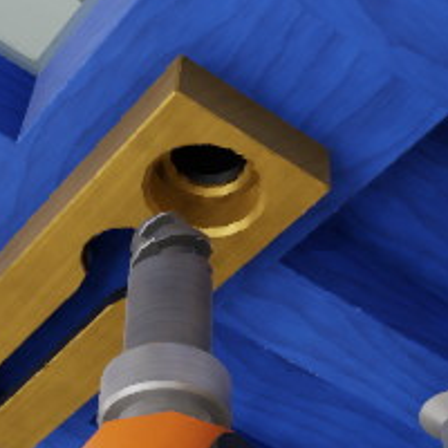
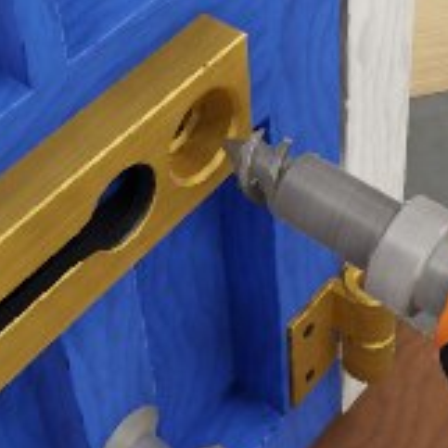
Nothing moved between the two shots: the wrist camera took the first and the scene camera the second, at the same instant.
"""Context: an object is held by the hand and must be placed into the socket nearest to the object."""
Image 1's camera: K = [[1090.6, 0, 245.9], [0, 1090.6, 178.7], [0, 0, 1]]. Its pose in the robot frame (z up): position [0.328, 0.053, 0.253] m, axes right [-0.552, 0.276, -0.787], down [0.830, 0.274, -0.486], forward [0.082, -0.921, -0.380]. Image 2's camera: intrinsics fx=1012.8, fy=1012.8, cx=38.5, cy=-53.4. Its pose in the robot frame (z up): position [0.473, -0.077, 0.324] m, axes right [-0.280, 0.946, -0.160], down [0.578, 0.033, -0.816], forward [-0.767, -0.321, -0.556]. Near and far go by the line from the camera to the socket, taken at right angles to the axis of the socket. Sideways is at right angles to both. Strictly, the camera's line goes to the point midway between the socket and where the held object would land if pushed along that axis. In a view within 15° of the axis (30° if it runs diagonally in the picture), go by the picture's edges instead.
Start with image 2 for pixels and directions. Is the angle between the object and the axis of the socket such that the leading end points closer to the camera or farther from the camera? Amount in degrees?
4° closer
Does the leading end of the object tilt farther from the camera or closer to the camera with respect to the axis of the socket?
closer
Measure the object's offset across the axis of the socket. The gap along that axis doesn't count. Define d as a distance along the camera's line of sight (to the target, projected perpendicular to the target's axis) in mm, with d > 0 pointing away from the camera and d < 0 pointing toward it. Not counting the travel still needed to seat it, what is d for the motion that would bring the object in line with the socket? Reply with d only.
4
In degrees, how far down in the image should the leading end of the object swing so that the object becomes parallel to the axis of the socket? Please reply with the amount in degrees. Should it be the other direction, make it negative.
1
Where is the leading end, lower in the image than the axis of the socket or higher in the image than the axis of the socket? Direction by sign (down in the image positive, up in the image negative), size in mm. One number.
-1
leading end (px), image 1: (173, 214)
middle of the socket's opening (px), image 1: (204, 190)
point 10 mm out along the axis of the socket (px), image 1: (199, 234)
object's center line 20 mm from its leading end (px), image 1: (169, 315)
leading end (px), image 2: (224, 143)
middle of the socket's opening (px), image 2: (204, 135)
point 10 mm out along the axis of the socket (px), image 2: (249, 161)
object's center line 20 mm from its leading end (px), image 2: (327, 204)
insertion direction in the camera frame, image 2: [-0.67, -0.32, 0.67]
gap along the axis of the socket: 6 mm
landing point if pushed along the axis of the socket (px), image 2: (194, 126)
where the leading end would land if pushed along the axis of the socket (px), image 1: (177, 185)
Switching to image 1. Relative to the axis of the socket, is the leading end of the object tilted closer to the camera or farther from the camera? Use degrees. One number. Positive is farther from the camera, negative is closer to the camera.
-1
